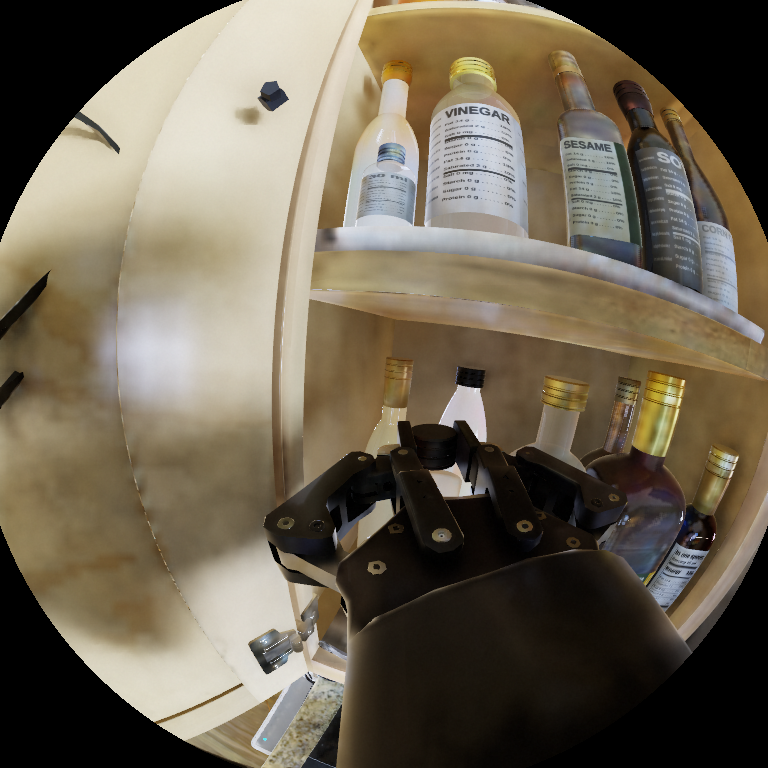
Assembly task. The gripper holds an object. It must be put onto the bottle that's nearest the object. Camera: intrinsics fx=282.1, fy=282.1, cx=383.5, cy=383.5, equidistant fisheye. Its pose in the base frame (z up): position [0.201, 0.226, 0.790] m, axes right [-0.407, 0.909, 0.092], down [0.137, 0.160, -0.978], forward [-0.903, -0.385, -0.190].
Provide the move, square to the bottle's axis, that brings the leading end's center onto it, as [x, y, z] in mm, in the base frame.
[-2.0, 8.8, 0.0]
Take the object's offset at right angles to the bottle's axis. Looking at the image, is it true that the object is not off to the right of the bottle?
Yes
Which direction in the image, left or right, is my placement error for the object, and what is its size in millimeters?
Left, 9 mm
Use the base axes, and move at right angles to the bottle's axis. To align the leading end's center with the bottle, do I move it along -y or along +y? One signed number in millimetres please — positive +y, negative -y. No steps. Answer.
+9
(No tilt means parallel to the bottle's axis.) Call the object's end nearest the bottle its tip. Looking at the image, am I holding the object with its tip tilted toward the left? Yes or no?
No
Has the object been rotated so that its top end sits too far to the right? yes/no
no
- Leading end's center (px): (431,459)
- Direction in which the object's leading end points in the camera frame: [0.00, 0.98, 0.18]
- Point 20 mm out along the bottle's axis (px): (448,450)
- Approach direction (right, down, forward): [-0.09, 0.98, 0.19]
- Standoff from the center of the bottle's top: 12 mm
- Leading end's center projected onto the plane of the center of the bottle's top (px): (428,477)
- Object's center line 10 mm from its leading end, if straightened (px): (434,444)
